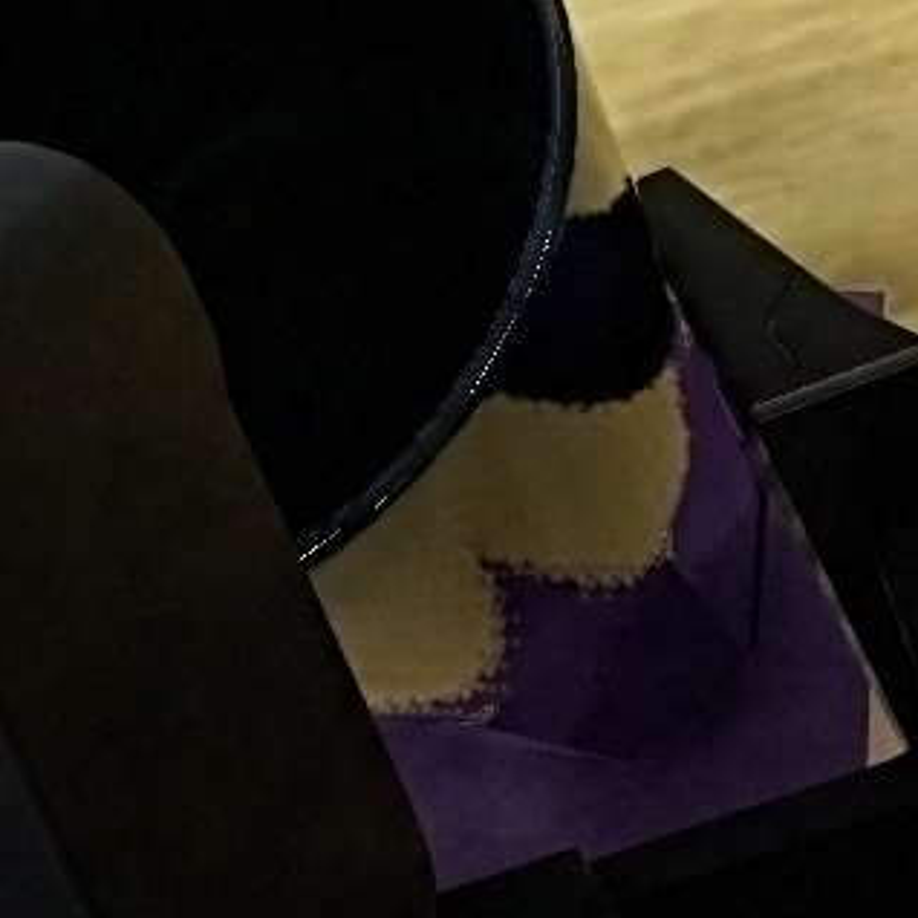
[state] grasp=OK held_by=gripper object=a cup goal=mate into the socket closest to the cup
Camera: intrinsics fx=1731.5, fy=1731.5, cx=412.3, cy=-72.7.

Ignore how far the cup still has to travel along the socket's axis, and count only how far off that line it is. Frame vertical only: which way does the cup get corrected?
Toward the top
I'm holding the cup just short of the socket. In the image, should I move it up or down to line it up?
up
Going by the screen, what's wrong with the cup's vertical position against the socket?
It's low
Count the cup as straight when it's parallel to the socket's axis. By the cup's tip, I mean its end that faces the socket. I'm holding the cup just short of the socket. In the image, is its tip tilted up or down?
Up
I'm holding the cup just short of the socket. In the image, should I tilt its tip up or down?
Down
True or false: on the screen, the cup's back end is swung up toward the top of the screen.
False
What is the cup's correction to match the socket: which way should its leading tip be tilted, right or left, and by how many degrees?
Left, 3 degrees
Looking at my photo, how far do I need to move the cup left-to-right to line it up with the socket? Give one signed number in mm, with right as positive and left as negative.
-2.4 mm
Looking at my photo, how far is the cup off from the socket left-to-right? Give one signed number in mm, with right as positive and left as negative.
+2.4 mm
